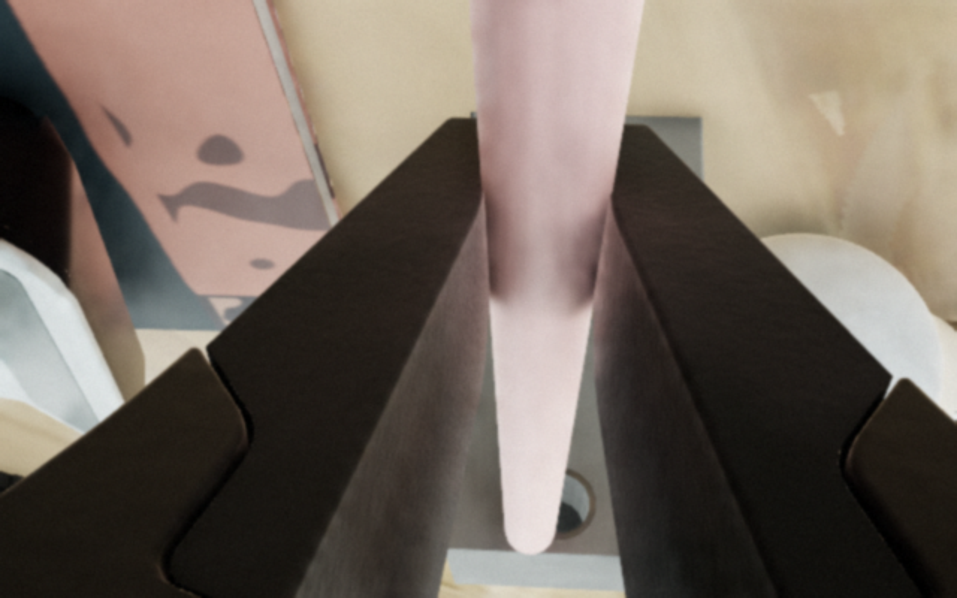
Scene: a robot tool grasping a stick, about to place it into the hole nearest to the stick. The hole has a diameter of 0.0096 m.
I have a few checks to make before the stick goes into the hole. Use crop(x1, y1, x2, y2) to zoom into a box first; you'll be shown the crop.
crop(430, 378, 650, 598)
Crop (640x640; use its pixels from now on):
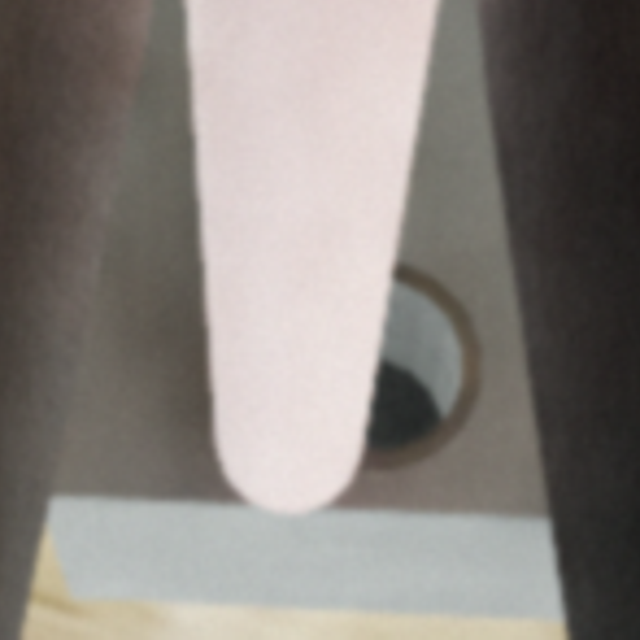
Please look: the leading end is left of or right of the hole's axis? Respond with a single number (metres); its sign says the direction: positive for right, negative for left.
-0.0049
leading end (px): [289, 446]
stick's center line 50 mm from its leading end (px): [300, 205]
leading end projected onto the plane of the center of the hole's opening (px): [288, 453]
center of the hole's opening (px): [375, 364]
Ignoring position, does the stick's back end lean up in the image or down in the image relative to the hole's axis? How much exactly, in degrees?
0°
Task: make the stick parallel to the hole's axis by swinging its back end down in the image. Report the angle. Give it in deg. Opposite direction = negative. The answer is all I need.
0
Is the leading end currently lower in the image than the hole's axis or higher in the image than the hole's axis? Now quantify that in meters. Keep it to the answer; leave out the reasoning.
lower, 0.0049 m
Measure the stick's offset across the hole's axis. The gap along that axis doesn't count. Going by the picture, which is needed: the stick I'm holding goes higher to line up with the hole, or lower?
higher
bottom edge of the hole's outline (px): [377, 451]
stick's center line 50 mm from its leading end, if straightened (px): [296, 202]
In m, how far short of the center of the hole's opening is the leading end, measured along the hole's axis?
Hard to tell from nearly end-on: about 0.0000 to 0.0150 m. A look from the side would help.
